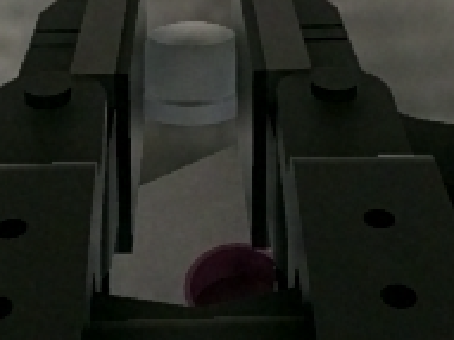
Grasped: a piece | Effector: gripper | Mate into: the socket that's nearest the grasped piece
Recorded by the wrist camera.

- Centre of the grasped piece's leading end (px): (191, 108)
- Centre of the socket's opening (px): (238, 286)
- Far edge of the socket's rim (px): (237, 246)
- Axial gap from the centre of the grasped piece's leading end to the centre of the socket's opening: 38.6 mm
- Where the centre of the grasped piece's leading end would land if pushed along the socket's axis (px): (196, 299)

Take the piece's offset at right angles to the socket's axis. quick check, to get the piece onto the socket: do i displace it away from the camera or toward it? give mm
away from the camera, 2.3 mm

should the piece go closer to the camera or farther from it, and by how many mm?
farther from the camera, 2.3 mm

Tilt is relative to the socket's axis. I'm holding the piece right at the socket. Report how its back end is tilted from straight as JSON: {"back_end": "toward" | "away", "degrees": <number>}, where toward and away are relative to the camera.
{"back_end": "away", "degrees": 23}

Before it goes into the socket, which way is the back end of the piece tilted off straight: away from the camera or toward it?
The back end is tilted 23° away from the camera.
